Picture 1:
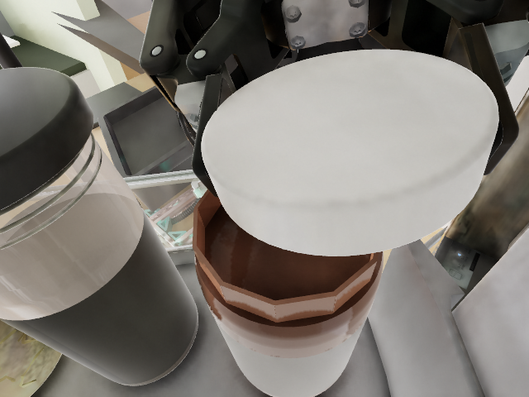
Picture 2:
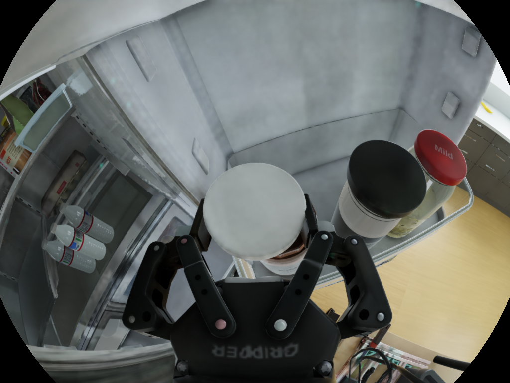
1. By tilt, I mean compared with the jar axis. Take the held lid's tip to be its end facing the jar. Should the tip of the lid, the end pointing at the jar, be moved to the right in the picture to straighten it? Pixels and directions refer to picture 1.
No

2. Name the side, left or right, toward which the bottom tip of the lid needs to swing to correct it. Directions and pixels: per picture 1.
left

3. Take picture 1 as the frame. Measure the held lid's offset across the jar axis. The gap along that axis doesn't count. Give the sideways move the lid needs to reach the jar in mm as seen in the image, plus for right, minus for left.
-15 mm

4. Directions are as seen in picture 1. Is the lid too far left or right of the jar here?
right

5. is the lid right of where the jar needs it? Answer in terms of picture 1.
yes

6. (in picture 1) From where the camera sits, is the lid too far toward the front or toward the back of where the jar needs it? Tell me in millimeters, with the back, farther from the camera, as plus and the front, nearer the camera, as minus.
+5 mm

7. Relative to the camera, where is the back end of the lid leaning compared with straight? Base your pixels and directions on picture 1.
Away from the camera
